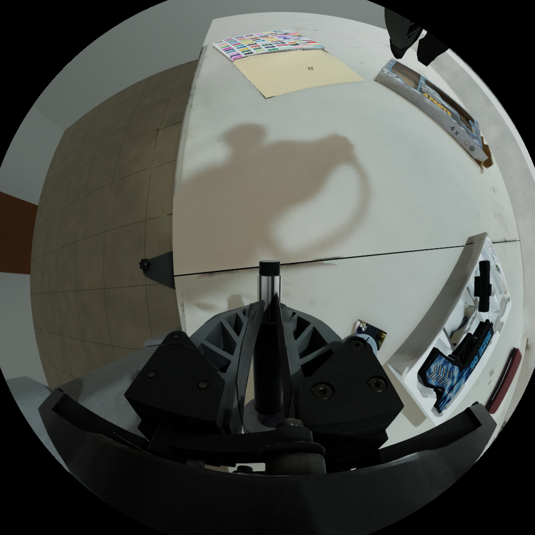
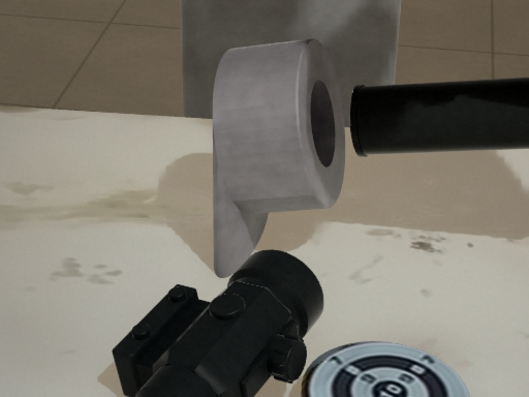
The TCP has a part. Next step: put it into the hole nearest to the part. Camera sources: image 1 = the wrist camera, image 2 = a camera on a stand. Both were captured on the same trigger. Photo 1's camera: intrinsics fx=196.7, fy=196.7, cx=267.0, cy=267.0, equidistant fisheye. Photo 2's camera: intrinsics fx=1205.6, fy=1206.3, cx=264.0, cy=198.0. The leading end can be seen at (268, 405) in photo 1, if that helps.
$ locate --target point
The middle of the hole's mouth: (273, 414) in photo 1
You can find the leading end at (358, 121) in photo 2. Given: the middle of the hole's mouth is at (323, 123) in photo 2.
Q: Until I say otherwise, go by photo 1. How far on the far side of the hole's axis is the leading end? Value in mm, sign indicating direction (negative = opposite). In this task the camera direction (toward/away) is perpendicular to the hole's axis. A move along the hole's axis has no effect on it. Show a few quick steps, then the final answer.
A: Photo 1: leading end at (268, 405), hole at (273, 414)
Photo 2: leading end at (358, 121), hole at (323, 123)
Let g be the gap along the axis, d the offset away from photo 1's camera, and s the offset to the right in photo 1
s ≈ -4.3 mm
In photo 1 it looks 8.2 mm out along the axis: 0.6 g + 0.8 d + 0.02 s = 8.2
In photo 2 it looks 11.2 mm out along the axis: 0.96 g + 0.12 d - 0.24 s = 11.2
Solving: g = 10.3 mm, d = 2.7 mm
=> 2.7

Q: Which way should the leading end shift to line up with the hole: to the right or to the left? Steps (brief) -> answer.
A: Leading end at (268, 405), hole at (273, 414)
Gap along the axis ≈ 10.2 mm
Pushed straight in, it lands at (268, 412)
Its miss has a component of 5.2 px to the left
Scale that way ≈ 1.19 px/mm
Offset = 5.2 / 1.19 = 4.4 mm
=> right

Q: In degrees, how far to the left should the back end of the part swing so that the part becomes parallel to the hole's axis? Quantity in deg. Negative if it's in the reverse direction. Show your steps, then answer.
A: Leading end at (268, 405)
50 mm back along its center line: (268, 358)
If it were straight, that would be at (266, 359)
The difference has a component of 1.8 px to the right
At about 1.46 px/mm, that's 1.8 / 1.46 = 1.2 mm
Its back end leans asin(1.2 / 50) = 1° that way, so its leading end points to the left
=> 1

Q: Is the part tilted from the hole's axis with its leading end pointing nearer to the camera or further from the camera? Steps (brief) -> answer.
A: If it were straight, the part would be seen about 40° from end-on
It's seen about 42° from end-on
Its back end leans 42 - 40 = 2° further from the camera, so its leading end points nearer to the camera
=> nearer
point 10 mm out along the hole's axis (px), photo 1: (273, 408)
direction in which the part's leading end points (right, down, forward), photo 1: [-0.01, 0.99, 0.13]
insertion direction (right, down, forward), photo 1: [0.02, 0.99, 0.17]
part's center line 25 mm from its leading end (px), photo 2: (435, 117)
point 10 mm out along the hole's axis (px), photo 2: (353, 120)
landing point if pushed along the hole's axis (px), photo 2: (327, 124)
